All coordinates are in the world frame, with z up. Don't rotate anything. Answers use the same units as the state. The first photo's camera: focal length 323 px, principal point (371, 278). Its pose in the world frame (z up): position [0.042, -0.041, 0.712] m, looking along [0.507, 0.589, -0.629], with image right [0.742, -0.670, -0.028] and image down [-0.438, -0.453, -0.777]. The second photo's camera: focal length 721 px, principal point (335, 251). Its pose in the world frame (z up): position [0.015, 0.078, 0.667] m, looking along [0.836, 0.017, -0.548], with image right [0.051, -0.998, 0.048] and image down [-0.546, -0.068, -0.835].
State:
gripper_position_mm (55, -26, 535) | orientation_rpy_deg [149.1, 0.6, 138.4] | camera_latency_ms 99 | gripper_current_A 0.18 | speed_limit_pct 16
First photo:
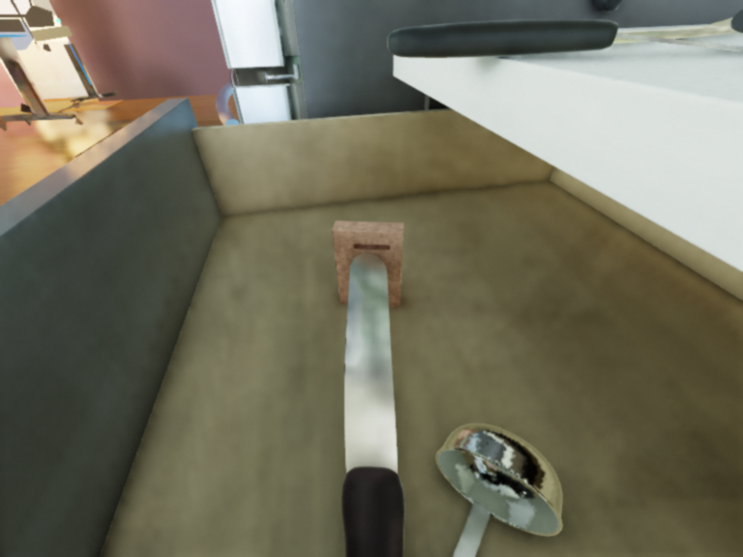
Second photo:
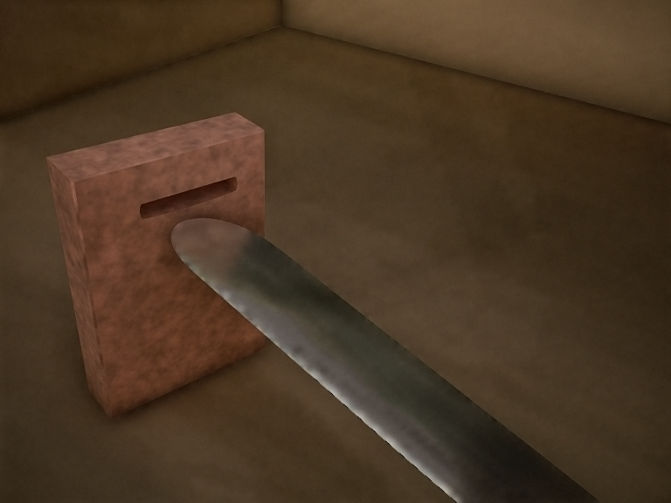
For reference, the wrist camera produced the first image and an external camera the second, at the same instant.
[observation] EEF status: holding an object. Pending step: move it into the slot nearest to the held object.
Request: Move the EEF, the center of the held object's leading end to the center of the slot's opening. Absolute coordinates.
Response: (59, -26, 540)
